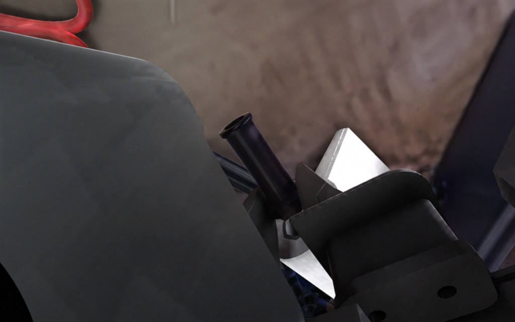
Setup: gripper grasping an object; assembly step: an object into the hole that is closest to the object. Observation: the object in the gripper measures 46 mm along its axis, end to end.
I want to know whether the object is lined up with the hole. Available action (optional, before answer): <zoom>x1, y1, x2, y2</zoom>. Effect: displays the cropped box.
<zoom>170, 90, 380, 300</zoom>
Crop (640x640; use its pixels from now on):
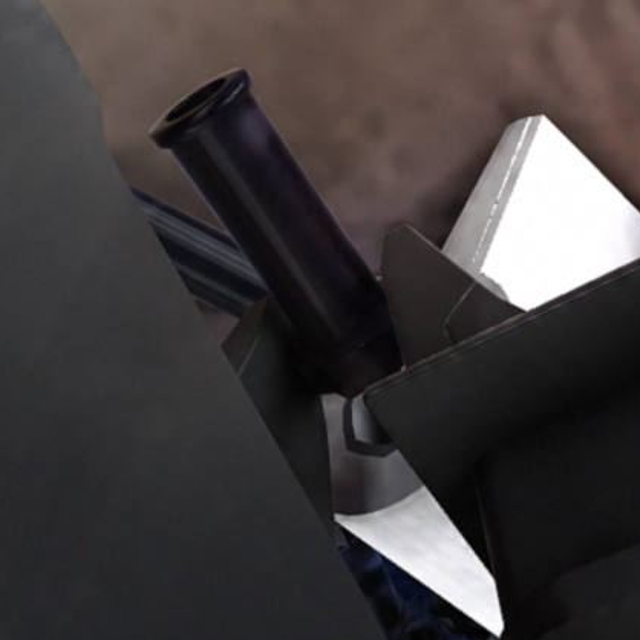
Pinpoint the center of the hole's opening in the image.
(399, 386)
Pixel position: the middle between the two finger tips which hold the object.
(338, 296)
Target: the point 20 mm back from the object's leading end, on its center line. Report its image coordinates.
(300, 251)
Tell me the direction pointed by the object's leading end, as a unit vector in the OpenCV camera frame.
[0.54, 0.78, 0.31]
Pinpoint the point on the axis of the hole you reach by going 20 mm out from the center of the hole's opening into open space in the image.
(308, 312)
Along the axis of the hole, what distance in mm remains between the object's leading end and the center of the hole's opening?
10 mm
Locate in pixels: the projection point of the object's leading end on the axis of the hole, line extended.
(356, 350)
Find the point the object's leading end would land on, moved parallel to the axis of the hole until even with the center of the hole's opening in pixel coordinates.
(417, 392)
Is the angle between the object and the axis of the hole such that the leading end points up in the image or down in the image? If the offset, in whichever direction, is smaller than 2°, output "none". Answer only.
down
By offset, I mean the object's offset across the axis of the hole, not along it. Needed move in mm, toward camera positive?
-5 mm
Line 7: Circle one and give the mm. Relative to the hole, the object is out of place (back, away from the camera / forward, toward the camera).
Forward, toward the camera, 5 mm
